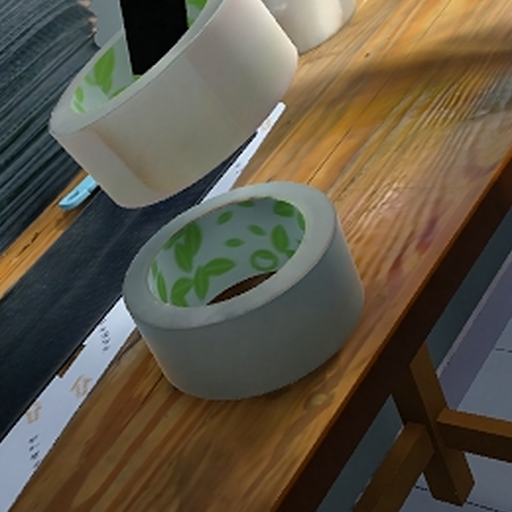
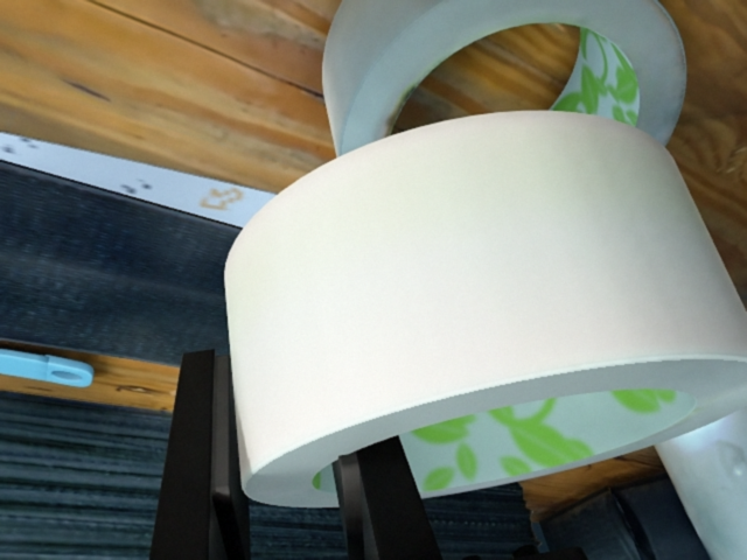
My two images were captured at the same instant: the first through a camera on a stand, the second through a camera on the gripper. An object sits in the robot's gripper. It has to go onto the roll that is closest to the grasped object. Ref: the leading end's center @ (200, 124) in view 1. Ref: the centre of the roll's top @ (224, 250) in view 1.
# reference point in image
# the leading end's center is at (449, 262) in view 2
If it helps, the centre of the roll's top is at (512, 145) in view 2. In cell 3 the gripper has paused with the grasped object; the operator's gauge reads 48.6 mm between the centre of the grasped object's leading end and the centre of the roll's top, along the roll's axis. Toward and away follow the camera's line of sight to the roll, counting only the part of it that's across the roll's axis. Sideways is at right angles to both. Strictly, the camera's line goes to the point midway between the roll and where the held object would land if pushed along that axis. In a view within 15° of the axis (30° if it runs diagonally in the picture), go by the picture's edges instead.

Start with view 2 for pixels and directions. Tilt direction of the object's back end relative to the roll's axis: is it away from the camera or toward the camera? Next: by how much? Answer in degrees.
Away, 13 deg
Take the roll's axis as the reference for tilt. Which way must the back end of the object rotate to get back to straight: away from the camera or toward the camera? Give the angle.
Toward the camera, 13°
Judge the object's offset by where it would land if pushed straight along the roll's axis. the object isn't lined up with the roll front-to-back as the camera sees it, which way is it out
forward, toward the camera
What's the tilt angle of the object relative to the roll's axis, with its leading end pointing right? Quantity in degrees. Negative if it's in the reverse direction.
6
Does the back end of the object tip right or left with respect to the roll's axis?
Left
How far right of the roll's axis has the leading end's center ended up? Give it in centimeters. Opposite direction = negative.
-2.70
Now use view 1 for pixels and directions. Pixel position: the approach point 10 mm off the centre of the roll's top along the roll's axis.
(215, 233)
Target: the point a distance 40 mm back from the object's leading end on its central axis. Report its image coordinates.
(145, 57)
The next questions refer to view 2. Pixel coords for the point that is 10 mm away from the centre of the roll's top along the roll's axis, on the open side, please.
(523, 166)
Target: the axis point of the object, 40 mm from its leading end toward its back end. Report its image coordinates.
(491, 426)
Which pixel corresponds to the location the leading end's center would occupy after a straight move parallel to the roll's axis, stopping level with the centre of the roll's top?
(408, 139)
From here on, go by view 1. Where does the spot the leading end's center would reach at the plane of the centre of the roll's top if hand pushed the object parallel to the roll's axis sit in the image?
(238, 208)
